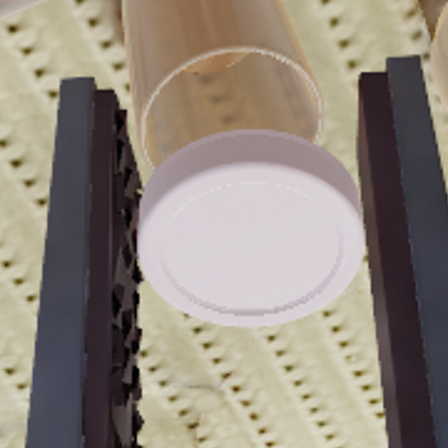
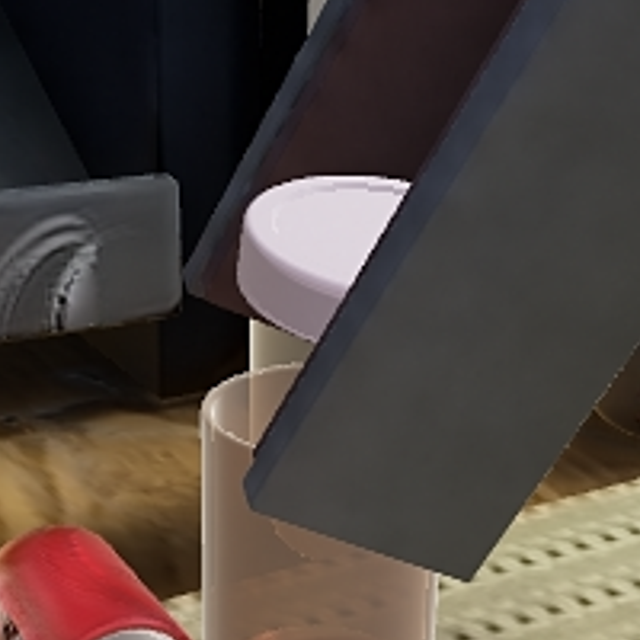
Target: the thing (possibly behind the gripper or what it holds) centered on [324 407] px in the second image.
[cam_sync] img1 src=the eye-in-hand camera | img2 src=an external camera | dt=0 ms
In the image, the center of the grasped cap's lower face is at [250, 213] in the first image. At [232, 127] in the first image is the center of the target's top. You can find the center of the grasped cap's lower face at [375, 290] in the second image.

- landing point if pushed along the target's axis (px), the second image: [371, 404]
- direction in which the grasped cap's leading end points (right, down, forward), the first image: [-0.01, -0.58, 0.82]
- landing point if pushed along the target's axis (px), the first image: [234, 157]

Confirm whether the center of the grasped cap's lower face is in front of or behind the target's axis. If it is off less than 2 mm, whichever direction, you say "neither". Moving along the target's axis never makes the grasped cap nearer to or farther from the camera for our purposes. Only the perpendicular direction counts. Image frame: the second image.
neither
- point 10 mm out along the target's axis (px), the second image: [327, 297]
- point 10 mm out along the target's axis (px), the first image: [247, 180]

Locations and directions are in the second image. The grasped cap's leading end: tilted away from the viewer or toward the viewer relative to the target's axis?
away

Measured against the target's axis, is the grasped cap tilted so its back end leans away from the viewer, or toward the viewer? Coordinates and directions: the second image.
toward

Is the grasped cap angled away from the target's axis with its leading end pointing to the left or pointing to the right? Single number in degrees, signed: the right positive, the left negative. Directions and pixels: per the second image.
-6

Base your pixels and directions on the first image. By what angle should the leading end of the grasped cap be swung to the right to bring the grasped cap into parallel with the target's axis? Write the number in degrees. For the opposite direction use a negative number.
-10

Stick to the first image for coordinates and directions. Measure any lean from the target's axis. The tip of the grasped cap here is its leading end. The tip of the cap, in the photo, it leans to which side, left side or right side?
right
